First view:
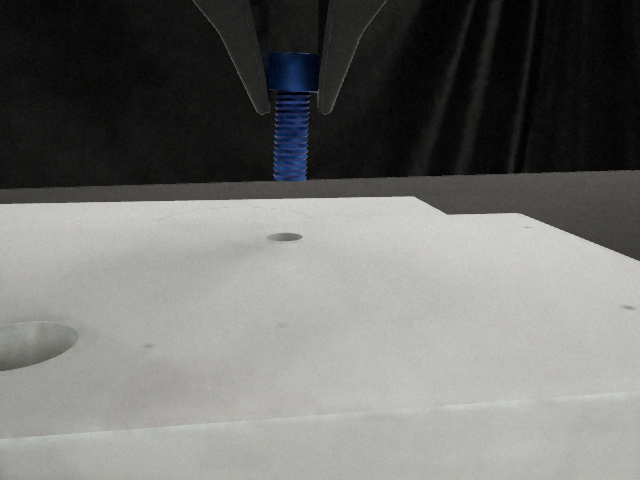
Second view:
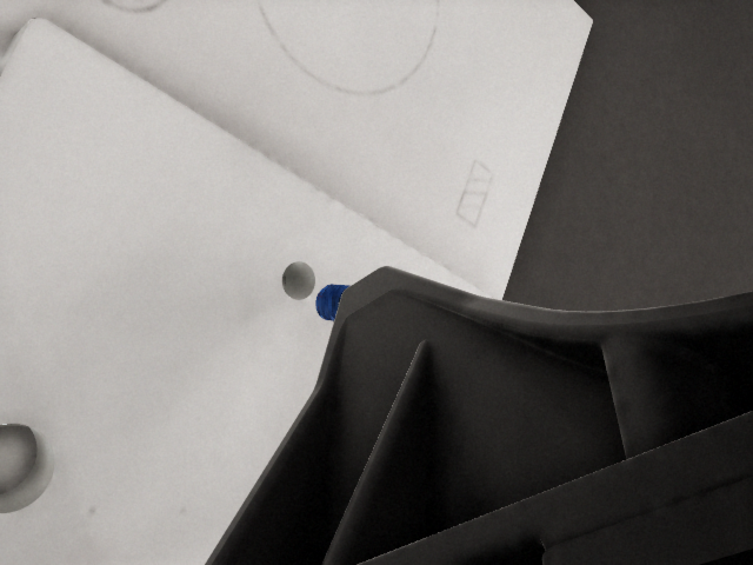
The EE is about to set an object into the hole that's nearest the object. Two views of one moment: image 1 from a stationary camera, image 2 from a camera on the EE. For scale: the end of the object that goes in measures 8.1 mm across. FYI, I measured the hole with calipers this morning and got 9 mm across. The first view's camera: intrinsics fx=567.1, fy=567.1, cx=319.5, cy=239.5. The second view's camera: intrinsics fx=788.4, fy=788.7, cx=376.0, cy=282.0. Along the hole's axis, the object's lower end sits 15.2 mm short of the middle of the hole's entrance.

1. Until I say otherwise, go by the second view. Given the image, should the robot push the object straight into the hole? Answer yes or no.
No. Tilt the object's back end 2° closer to the camera, pivoting on its leading end. Shift the object 0.0047 m up in the image and 0.0010 m farther from the camera. Then push it straight in.

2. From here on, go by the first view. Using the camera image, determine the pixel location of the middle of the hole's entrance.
(284, 236)

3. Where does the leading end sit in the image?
(289, 178)

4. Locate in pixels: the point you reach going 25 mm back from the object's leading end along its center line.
(294, 69)

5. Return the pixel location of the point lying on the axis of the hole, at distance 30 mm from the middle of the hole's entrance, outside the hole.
(283, 114)

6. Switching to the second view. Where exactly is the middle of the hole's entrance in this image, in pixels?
(299, 280)

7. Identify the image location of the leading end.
(330, 302)

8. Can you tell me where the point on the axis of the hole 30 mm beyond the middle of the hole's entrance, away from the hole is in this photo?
(373, 281)

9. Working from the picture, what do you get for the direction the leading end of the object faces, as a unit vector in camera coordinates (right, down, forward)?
[-0.62, -0.04, 0.78]

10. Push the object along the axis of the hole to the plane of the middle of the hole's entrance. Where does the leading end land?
(295, 300)

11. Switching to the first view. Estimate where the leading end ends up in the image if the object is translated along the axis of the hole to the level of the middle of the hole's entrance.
(290, 240)
